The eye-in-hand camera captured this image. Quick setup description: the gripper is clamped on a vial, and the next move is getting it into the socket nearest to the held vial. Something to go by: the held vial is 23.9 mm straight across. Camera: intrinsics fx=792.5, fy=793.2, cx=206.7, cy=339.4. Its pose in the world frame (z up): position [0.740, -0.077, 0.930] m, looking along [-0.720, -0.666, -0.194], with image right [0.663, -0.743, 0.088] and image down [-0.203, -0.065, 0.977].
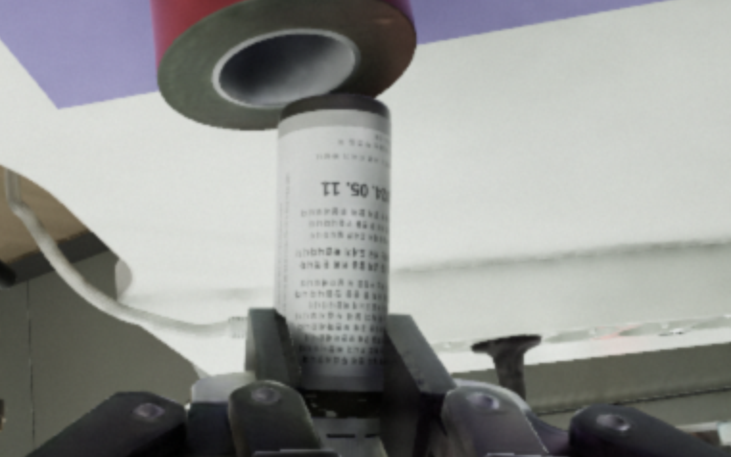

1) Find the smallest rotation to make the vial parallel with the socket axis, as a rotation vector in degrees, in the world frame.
[-1, 11, 0]
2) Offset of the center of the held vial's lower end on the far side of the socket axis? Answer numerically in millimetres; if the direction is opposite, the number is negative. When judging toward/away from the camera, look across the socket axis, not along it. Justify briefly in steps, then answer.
Leading end at (334, 110), socket at (286, 72)
Gap along the axis ≈ 4.2 mm
Pushed straight in, it lands at (332, 92)
Its miss has a component of 27.2 px farther from the camera
Scale that way ≈ 2.38 px/mm
Offset = 27.2 / 2.38 = 11.4 mm
So: 11.4
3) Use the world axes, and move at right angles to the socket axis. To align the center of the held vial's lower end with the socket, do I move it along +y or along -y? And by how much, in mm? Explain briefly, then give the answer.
Move right ≈ -8.8 mm, along [0.79, -0.61, 0.00]
Move farther from the camera ≈ -11.4 mm, along [-0.61, -0.79, 0.00]
y: -8.8 × -0.61 + -11.4 × -0.79 = 14.4 mm
So: +y, 14.4 mm
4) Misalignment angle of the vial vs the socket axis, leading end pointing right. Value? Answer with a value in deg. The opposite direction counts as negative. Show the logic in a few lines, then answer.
Leading end at (334, 110)
50 mm back along its center line: (329, 346)
If it were straight, that would be at (364, 341)
The difference has a component of 35.2 px left
At about 4.96 px/mm, that's 35.2 / 4.96 = 7.1 mm
Its tail end leans asin(7.1 / 50) = 8° that way, so its leading end points right
So: 8
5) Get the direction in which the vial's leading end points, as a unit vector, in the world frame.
[0.19, 0.02, -0.98]
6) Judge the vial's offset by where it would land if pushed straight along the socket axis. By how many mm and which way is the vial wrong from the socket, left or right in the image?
8.8 mm right
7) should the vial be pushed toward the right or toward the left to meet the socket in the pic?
toward the left
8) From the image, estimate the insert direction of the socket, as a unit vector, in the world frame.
[0.00, 0.00, -1.00]
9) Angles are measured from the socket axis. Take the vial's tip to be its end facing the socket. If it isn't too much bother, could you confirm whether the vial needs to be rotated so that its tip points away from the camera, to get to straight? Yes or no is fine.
Yes
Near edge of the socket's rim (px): (279, 35)
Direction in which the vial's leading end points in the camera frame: [0.03, -1.00, 0.04]
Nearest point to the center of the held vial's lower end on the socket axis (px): (288, 91)
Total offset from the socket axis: 14.4 mm
